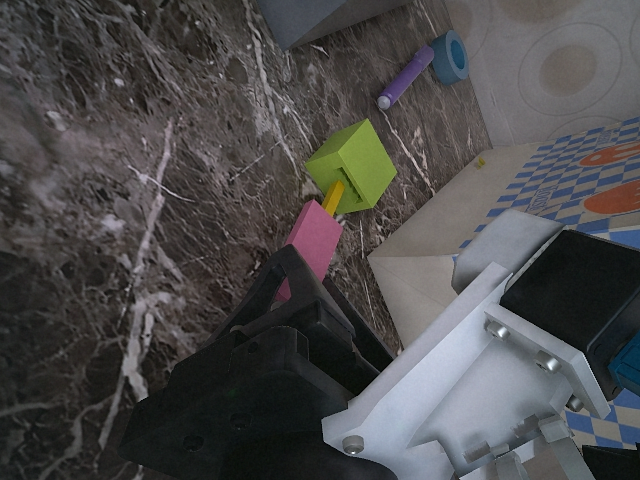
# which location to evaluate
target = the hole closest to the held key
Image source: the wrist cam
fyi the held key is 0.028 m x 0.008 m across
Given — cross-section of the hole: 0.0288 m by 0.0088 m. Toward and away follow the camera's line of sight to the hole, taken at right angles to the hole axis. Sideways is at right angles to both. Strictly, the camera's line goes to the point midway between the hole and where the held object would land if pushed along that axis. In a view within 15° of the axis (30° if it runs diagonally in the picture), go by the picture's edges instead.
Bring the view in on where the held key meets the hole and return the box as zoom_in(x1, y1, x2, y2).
zoom_in(230, 120, 400, 290)
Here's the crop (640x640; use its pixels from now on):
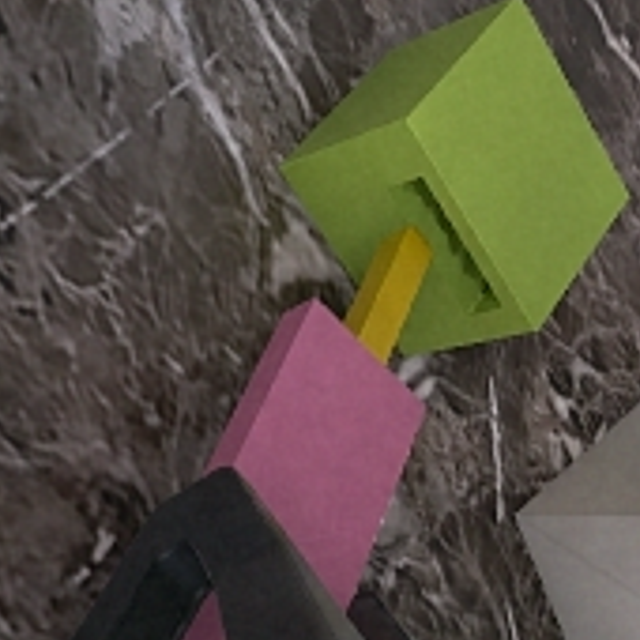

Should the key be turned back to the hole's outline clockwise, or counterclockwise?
clockwise

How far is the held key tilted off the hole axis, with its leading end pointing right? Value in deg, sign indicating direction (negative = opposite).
-11

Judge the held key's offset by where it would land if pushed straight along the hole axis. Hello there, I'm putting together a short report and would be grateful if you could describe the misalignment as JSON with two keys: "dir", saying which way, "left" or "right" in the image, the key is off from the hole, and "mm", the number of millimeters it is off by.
{"dir": "left", "mm": 6.0}

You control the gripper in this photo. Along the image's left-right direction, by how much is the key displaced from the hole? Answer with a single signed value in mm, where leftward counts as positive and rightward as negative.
+6.0 mm

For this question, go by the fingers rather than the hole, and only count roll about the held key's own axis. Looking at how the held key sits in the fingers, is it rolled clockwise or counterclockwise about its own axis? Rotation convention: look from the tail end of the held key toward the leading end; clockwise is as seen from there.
Counterclockwise
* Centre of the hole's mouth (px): [445, 248]
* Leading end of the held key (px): [412, 236]
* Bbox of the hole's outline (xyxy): [386, 176, 503, 315]
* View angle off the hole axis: 47 deg
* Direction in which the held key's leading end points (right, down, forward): [0.32, -0.75, 0.57]
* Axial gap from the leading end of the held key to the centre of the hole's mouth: 1.4 mm
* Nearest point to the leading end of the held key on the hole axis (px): [442, 253]
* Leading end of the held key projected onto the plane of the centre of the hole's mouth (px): [415, 232]
